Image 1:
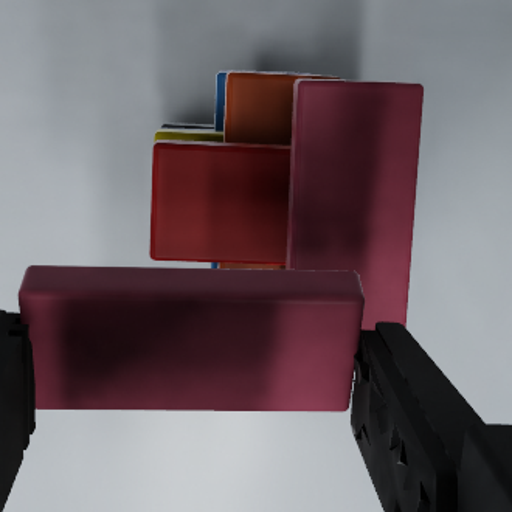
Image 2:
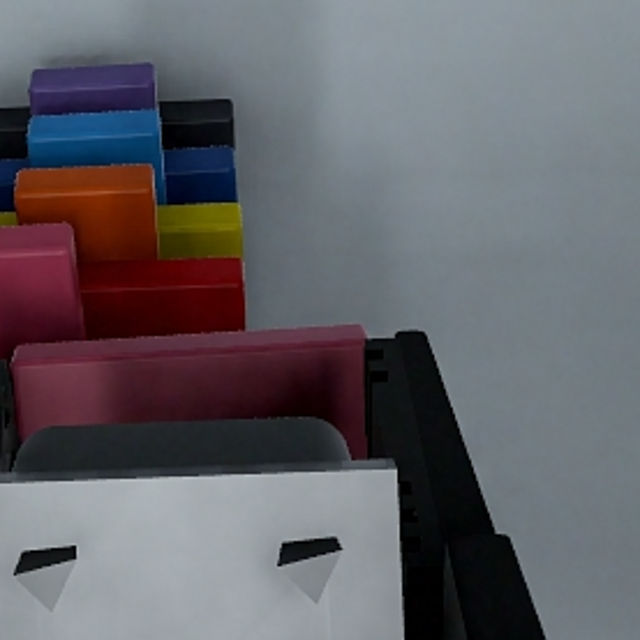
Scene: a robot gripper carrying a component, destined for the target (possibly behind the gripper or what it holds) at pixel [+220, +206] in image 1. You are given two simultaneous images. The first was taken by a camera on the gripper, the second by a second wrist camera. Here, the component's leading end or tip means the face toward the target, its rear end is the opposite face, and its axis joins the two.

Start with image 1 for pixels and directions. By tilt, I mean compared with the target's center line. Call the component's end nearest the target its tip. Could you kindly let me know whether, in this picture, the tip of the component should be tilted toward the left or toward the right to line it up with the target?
The tip should be tilted toward the left.
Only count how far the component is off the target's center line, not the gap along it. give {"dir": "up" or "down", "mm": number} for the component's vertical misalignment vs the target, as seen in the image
{"dir": "down", "mm": 11}
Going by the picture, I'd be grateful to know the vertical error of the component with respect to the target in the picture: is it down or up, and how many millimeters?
Down, 11 mm
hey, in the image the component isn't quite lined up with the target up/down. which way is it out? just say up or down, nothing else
down
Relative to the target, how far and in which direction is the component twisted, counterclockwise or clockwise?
It's twisted 2° counterclockwise.
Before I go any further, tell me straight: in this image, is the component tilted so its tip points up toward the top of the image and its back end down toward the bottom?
Yes
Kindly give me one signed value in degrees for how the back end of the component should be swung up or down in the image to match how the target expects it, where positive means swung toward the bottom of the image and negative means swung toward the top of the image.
-19°
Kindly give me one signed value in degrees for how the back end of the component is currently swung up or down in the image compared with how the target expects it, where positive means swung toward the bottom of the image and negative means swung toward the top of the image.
+19°
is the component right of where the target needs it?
no
